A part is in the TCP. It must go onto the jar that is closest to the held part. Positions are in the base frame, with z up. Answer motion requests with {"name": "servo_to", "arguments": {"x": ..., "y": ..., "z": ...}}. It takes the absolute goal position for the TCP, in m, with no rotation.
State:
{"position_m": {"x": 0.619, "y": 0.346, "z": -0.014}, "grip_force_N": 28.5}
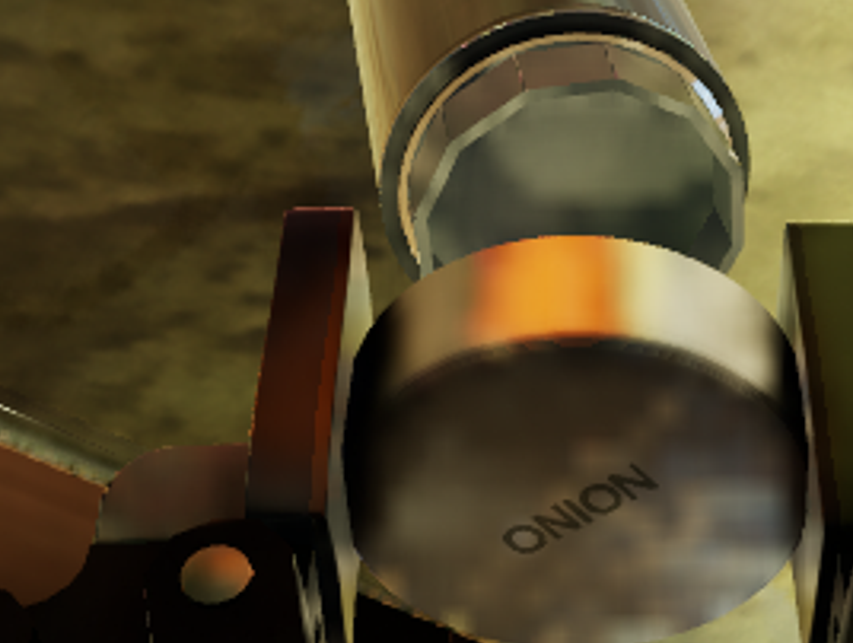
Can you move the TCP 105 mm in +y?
{"name": "servo_to", "arguments": {"x": 0.619, "y": 0.451, "z": -0.014}}
